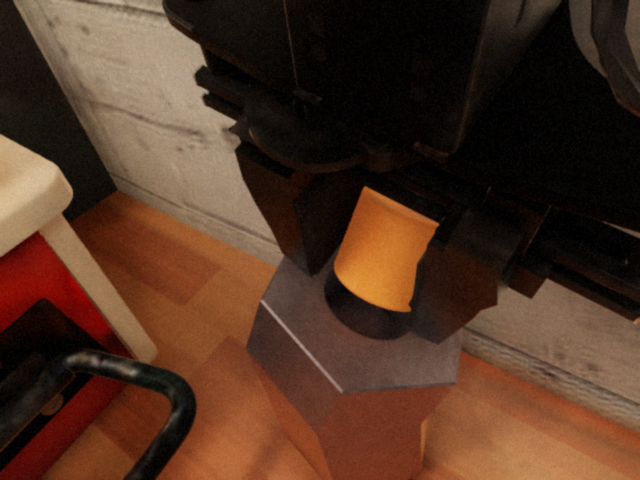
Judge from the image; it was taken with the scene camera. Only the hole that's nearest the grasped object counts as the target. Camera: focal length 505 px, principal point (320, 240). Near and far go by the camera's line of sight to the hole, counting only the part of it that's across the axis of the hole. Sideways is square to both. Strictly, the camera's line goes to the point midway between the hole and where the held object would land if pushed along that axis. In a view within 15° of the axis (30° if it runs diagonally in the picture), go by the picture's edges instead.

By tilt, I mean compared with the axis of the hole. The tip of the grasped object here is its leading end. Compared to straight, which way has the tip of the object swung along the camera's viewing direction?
Toward the camera
